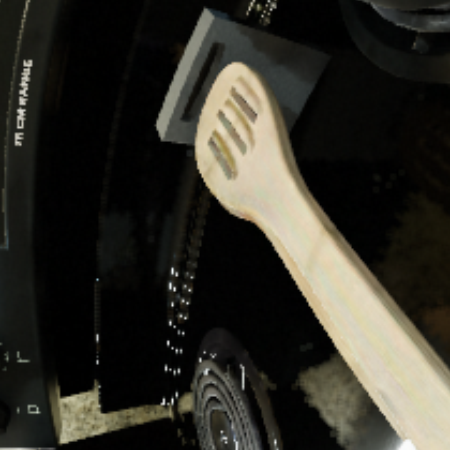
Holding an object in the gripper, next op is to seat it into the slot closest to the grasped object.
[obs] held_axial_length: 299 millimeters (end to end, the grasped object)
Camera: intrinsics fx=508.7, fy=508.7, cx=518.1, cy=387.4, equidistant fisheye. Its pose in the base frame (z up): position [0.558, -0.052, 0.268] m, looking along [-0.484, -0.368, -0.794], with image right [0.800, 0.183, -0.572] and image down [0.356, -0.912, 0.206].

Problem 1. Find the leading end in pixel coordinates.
(212, 96)
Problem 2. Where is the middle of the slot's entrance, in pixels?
(203, 83)
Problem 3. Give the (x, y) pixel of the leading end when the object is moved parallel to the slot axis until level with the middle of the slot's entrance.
(206, 87)
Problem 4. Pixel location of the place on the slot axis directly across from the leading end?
(209, 91)
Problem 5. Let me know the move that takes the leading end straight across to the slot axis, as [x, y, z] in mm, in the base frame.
[1.1, 2.2, 2.4]
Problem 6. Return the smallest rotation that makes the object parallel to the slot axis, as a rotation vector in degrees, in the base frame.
[0, 1, 0]
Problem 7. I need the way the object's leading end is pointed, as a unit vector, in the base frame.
[-0.89, 0.45, -0.02]
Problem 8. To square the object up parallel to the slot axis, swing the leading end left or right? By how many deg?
left, 1 degree
